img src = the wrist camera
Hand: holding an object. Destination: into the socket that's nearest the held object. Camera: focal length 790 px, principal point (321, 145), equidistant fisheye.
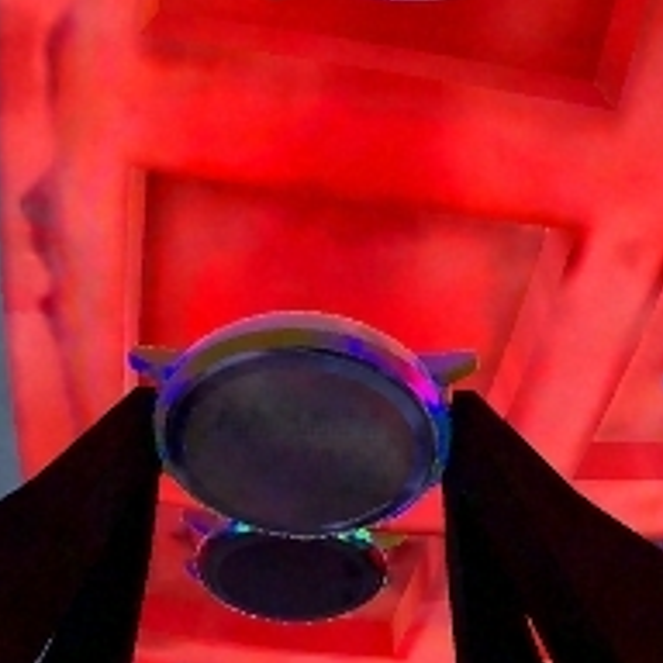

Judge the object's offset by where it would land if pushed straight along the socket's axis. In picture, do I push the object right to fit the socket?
Yes

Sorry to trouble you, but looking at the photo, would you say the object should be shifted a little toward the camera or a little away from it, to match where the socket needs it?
toward

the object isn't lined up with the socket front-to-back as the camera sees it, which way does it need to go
forward, toward the camera

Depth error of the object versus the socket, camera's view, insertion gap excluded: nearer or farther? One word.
farther
